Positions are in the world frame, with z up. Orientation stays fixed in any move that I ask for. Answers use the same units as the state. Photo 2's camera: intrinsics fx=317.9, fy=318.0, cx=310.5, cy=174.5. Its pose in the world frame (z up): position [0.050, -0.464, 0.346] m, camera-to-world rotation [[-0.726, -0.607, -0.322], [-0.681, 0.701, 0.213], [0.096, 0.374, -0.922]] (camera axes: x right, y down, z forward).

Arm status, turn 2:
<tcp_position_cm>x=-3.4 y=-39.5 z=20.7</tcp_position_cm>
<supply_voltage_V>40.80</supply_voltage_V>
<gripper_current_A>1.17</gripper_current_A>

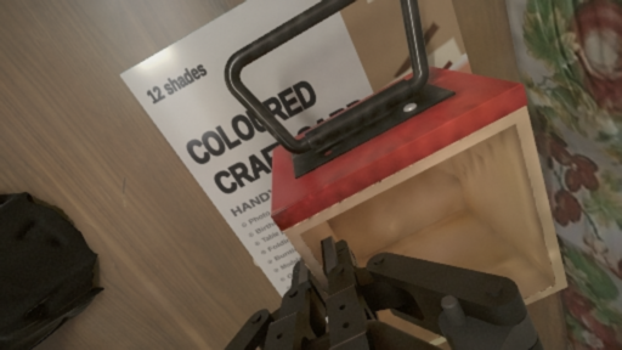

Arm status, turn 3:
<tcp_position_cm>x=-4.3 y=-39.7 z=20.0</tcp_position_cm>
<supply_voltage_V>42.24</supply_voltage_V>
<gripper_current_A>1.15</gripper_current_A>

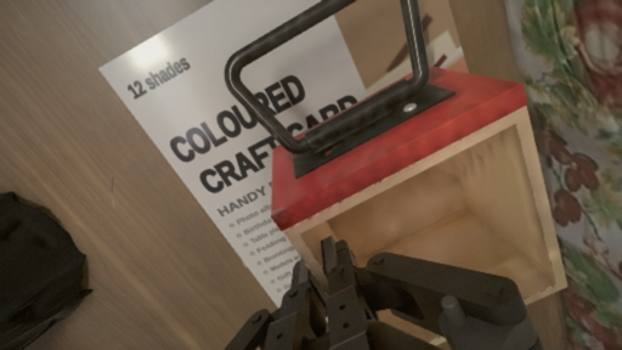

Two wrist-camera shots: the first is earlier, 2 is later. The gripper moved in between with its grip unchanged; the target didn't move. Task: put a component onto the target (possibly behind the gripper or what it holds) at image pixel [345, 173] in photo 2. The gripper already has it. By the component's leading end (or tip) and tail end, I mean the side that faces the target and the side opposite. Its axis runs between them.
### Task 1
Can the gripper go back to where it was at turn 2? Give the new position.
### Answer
x=-3.4 y=-39.5 z=20.7
